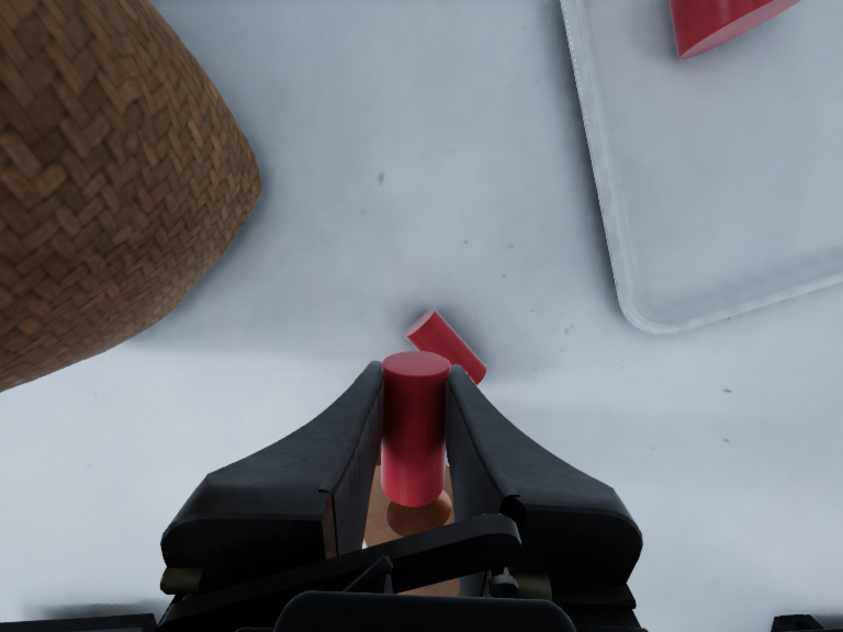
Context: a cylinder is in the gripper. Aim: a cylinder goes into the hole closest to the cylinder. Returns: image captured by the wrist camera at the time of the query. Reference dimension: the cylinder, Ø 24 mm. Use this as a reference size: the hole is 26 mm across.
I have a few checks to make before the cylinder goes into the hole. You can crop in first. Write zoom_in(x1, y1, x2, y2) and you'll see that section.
zoom_in(250, 300, 580, 630)
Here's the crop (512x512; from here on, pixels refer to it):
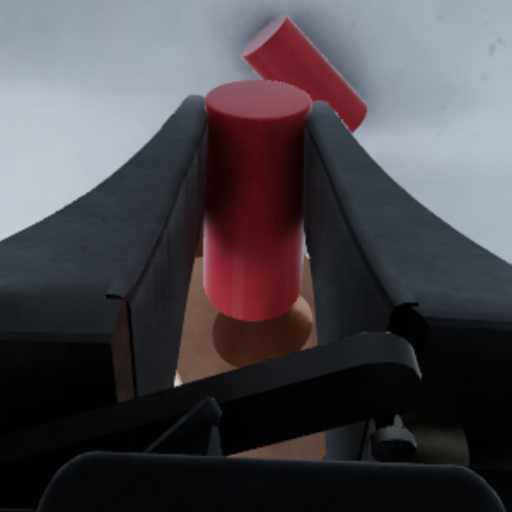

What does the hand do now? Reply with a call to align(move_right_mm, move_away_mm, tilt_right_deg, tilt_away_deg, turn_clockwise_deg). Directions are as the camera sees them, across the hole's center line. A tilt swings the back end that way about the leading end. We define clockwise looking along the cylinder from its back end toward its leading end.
align(0.4, 1.7, -11, 2, 0)
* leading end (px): (252, 282)
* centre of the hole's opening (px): (262, 323)
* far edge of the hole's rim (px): (255, 287)
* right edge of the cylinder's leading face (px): (300, 278)
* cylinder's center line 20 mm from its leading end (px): (254, 211)
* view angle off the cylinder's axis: 49°
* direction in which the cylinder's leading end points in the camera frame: [-0.03, 0.97, 0.23]
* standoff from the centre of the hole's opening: 14.1 mm
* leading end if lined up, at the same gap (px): (253, 277)
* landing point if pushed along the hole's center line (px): (261, 329)
